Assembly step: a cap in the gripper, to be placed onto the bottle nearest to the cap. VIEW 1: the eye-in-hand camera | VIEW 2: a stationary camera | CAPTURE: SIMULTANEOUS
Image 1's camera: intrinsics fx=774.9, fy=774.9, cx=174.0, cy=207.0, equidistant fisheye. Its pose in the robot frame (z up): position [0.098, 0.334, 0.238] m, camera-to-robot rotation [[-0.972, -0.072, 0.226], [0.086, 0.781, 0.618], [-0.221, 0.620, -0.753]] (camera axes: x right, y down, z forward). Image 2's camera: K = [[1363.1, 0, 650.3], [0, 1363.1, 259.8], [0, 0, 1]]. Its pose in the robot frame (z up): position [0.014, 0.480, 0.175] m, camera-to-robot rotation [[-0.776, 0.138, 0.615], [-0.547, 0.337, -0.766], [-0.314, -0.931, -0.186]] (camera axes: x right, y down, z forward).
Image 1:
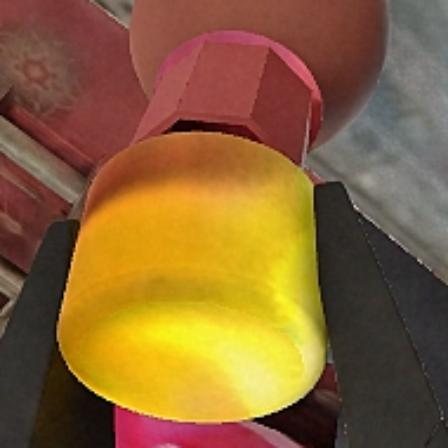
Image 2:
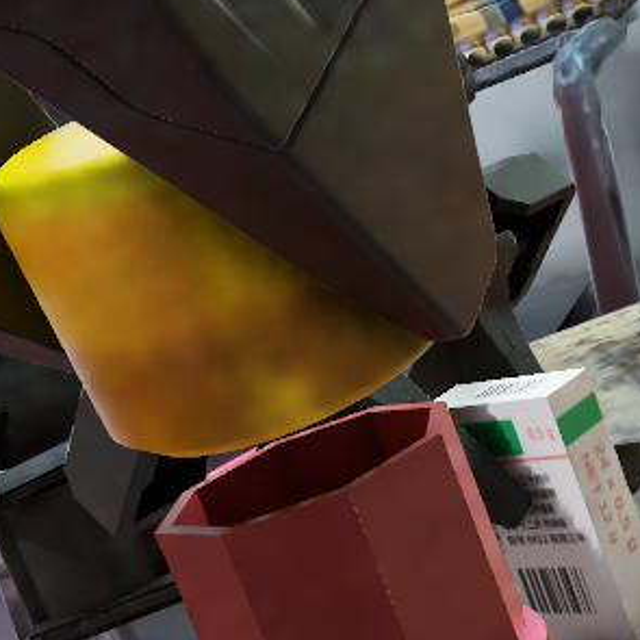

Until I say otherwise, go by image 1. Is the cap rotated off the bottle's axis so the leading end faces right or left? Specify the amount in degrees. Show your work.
Leading end at (205, 210)
20 mm back along its center line: (194, 324)
If it were straight, that would be at (175, 309)
The difference has a component of 23.3 px right
At about 7.85 px/mm, that's 23.3 / 7.85 = 3.0 mm
Its tail end leans asin(3.0 / 20) = 9° that way, so its leading end points left
Final answer: left, 9°

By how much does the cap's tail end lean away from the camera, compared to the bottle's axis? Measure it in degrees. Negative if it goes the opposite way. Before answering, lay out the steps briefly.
Leading end at (205, 210)
20 mm back along its center line: (194, 324)
If it were straight, that would be at (175, 309)
The difference has a component of 11.0 px away from the camera
At about 5.18 px/mm, that's 11.0 / 5.18 = 2.1 mm
Its tail end leans asin(2.1 / 20) = 6° that way, so its leading end points toward the camera
Final answer: 6

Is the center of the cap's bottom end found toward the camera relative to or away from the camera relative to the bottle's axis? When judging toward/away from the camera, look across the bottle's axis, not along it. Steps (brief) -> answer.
Image 1: leading end at (205, 210), bottle at (212, 186)
Image 2: leading end at (296, 364), bottle at (306, 464)
Let g be the gap along the axis, d the offset away from image 1's camera, and s the offset to the right in image 1
s ≈ 0.0 mm
In image 1 it looks 3.6 mm out along the axis: 0.63 g + 0.78 d = 3.6
In image 2 it looks 8.9 mm out along the axis: 0.97 g - 0.07 d - 0.22 s = 8.9
Solving: g = 9.0 mm, d = -2.6 mm
Final answer: toward

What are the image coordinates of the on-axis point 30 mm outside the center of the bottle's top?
(169, 327)

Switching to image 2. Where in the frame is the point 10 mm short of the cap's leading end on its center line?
(252, 270)

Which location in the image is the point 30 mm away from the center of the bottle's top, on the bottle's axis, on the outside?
(185, 160)

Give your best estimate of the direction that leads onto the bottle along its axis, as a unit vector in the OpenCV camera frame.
[0.31, 0.93, 0.19]

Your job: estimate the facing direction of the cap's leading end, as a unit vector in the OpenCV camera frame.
[0.30, 0.88, 0.36]

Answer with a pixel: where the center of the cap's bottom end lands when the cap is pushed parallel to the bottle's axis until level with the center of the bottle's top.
(330, 451)

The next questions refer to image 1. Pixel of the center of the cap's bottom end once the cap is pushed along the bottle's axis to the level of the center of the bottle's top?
(216, 174)
